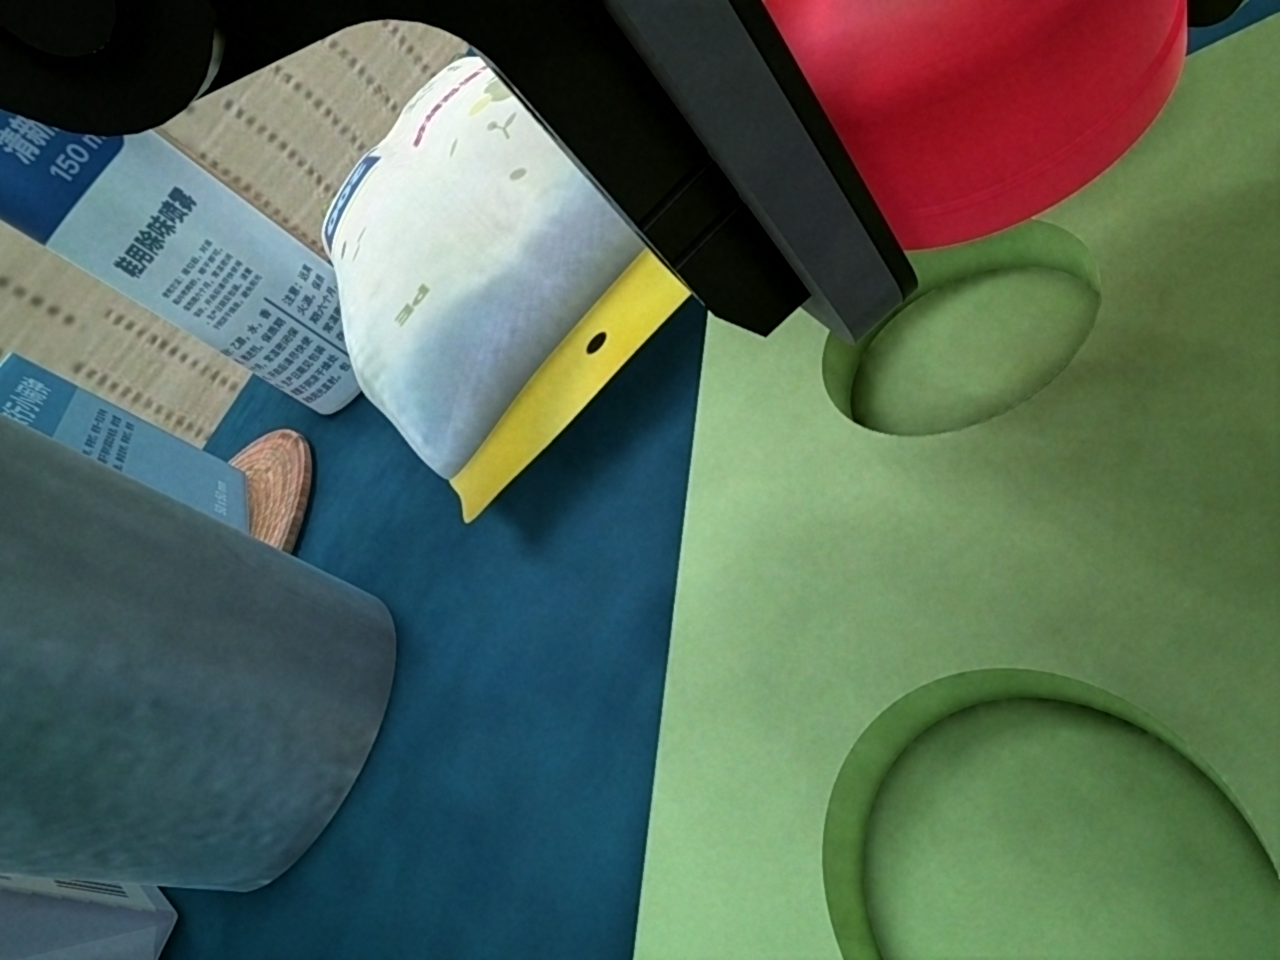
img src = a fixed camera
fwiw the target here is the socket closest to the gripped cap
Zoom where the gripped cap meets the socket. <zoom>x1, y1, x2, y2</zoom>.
<zoom>610, 0, 1280, 670</zoom>
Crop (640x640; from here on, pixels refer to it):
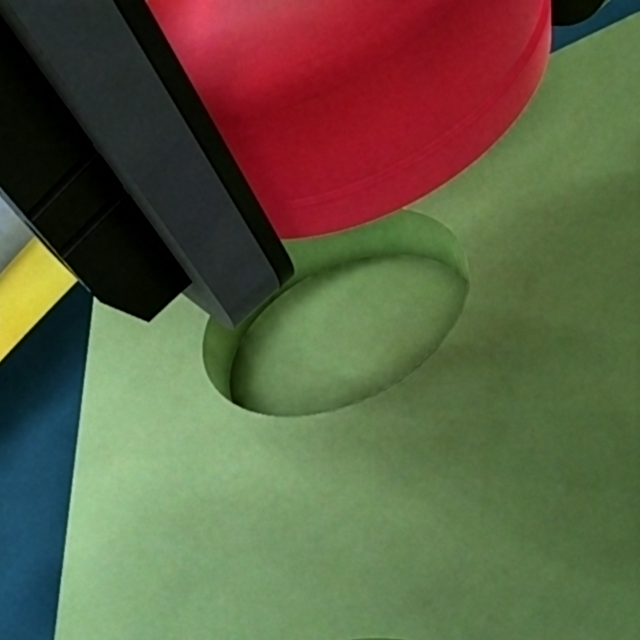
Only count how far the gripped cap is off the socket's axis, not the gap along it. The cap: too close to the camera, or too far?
Too close
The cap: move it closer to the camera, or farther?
Farther
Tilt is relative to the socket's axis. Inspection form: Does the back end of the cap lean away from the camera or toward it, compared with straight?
The back end leans 6° toward the camera.
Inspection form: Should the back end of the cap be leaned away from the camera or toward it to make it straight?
The back end should be leaned 6° away from the camera.
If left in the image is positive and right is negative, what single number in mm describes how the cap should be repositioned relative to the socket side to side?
+10.1 mm
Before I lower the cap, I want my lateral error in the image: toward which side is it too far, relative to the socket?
The right.
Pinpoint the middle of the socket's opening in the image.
(319, 308)
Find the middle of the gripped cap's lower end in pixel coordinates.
(341, 104)
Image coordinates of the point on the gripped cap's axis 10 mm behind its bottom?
(313, 7)
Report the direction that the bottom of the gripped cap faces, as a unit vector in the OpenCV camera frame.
[0.56, 0.42, 0.72]
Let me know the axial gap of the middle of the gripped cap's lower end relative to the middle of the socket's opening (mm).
26.3 mm
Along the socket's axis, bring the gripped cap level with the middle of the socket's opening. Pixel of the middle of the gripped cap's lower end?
(414, 287)
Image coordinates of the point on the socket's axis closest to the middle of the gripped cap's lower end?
(231, 149)
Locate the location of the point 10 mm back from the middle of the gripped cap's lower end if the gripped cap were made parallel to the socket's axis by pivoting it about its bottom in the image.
(302, 6)
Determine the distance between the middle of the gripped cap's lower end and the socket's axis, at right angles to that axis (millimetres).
10.8 mm
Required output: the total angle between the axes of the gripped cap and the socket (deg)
7°
